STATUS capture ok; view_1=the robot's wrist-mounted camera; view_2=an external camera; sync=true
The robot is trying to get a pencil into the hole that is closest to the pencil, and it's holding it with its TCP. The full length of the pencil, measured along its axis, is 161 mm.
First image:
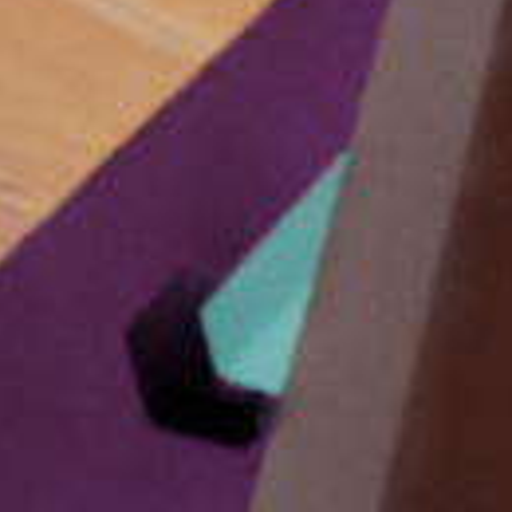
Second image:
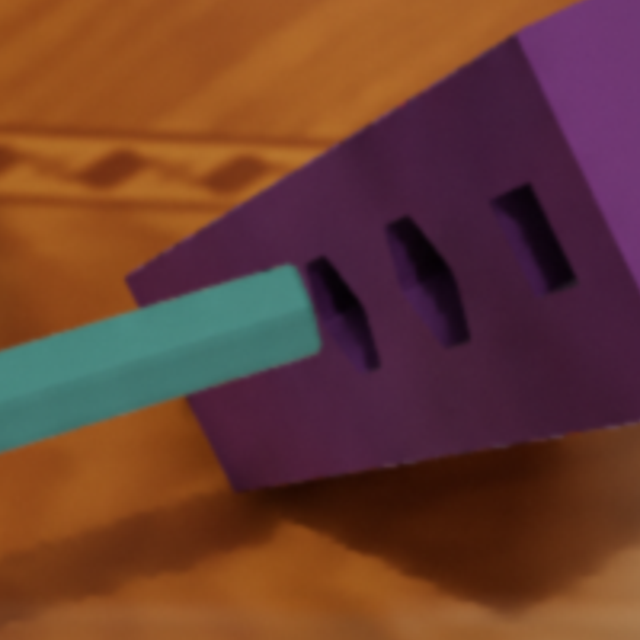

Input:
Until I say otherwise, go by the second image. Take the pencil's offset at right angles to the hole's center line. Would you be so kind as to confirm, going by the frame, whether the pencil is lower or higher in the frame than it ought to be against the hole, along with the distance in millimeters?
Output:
Higher, 2.8 mm
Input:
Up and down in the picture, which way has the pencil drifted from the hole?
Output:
Up
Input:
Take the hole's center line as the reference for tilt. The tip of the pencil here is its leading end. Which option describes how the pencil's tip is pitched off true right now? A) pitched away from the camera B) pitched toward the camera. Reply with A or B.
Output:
B
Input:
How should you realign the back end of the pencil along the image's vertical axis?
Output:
Tilt it down
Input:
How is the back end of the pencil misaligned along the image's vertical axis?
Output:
Tilted up
